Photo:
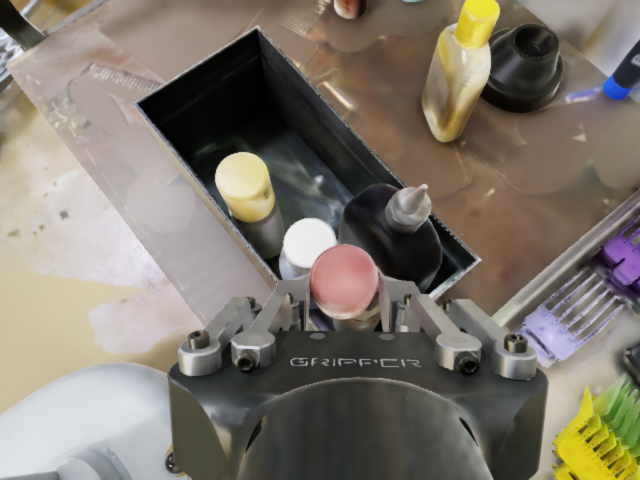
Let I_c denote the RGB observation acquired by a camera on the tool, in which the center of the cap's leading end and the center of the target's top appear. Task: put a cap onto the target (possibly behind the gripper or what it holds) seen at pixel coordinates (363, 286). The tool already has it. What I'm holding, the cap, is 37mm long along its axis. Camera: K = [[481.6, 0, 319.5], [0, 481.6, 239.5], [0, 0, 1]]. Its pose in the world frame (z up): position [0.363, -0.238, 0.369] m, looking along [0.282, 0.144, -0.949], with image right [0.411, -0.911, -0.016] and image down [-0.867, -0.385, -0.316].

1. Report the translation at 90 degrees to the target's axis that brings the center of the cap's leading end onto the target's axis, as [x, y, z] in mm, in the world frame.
[6.9, -9.1, 0.0]
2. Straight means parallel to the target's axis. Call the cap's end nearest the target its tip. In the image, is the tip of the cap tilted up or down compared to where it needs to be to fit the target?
up
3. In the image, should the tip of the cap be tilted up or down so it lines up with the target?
down
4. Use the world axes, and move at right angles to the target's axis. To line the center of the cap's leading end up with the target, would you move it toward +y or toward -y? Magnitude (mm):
9.1 mm -y
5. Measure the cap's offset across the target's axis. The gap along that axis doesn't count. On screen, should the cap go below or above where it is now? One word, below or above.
above
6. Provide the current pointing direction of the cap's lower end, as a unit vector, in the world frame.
[0.08, 0.04, -1.00]
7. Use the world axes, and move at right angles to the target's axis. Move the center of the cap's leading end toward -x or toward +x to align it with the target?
+x
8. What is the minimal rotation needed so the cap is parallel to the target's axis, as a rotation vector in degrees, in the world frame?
[-2, 5, 0]
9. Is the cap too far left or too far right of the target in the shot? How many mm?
Left, 11.1 mm
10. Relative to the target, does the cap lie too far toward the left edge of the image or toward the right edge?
It lies too far toward the left edge.
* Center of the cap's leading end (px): (343, 288)
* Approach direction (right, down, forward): [0.02, 0.32, 0.95]
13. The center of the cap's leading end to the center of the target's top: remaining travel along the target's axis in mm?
Hard to tell when looking along the axis: roughly 0 to 17 mm. A side view would help.
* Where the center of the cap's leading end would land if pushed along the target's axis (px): (342, 291)
